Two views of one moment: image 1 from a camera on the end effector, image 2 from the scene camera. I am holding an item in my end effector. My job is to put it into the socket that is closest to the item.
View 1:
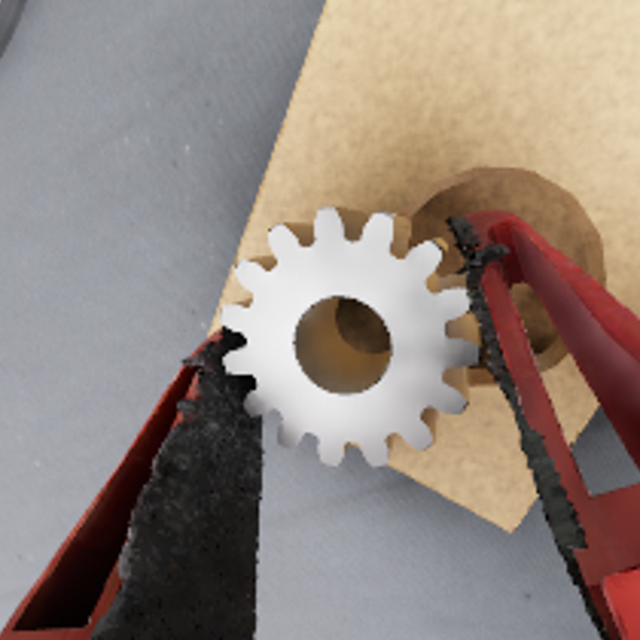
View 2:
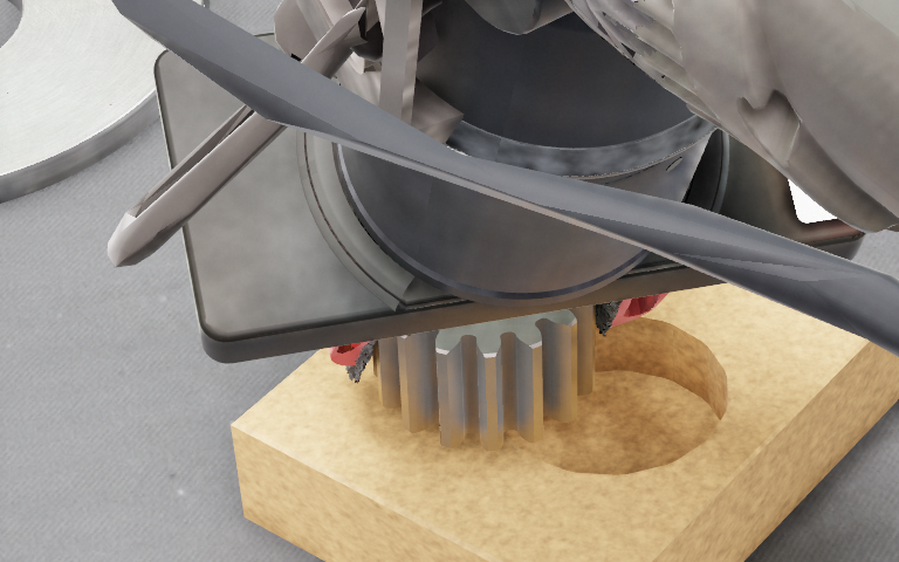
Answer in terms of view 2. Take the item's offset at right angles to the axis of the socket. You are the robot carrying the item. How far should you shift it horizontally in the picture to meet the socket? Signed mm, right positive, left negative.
+23.5 mm
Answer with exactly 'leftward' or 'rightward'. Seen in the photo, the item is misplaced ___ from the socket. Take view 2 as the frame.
leftward
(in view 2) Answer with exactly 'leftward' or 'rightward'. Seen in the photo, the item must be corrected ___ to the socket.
rightward
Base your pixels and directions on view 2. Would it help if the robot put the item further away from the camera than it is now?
Yes
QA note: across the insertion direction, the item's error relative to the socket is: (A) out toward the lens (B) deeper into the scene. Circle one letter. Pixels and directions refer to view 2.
A
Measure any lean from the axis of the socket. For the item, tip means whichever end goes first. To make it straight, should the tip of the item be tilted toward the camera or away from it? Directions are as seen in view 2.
The tip should be tilted 2° toward the camera.
